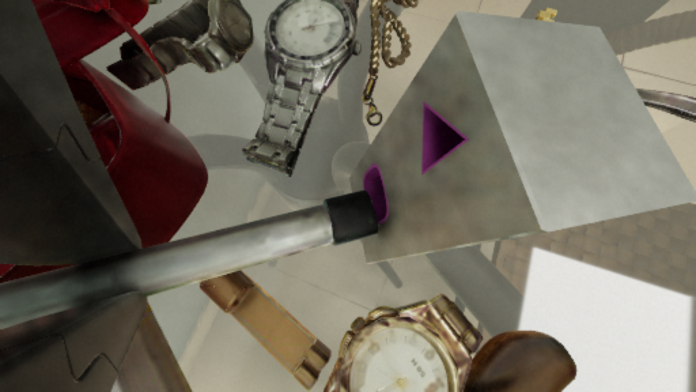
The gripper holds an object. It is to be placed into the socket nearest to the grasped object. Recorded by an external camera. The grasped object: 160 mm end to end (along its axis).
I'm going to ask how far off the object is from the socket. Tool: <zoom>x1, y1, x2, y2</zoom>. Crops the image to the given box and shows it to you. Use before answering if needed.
<zoom>220, 130, 430, 340</zoom>
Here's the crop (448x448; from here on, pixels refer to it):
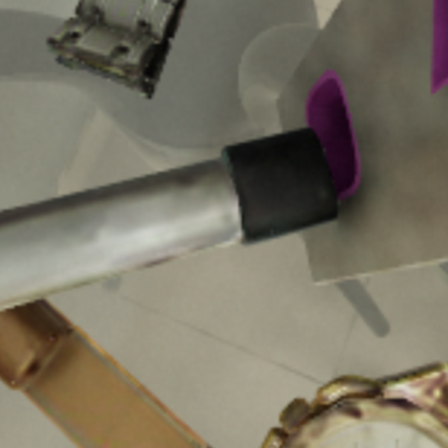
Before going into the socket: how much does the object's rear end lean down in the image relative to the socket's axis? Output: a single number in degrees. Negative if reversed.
7
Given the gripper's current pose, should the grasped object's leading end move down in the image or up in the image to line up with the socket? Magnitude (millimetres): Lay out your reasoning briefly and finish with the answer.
Leading end at (322, 174), socket at (330, 138)
Gap along the axis ≈ 0.5 mm
Pushed straight in, it lands at (325, 174)
Its miss has a component of 34.8 px down in the image
Scale that way ≈ 6.7 px/mm
Offset = 34.8 / 6.7 = 5.2 mm
Answer: 5.2 mm up
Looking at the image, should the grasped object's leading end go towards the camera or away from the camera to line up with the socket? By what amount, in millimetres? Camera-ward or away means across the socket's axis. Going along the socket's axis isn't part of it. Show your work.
Leading end at (322, 174), socket at (330, 138)
Gap along the axis ≈ 0.5 mm
Pushed straight in, it lands at (325, 174)
Its miss has a component of 9.7 px away from the camera
Scale that way ≈ 2.5 px/mm
Offset = 9.7 / 2.5 = 3.9 mm
Answer: 3.9 mm towards
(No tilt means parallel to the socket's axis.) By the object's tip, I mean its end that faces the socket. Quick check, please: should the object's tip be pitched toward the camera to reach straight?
No
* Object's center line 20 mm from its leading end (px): (193, 208)
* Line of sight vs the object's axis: 73°
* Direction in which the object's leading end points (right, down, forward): [0.95, -0.23, 0.23]
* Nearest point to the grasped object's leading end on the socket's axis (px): (327, 138)
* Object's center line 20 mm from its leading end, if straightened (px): (191, 193)
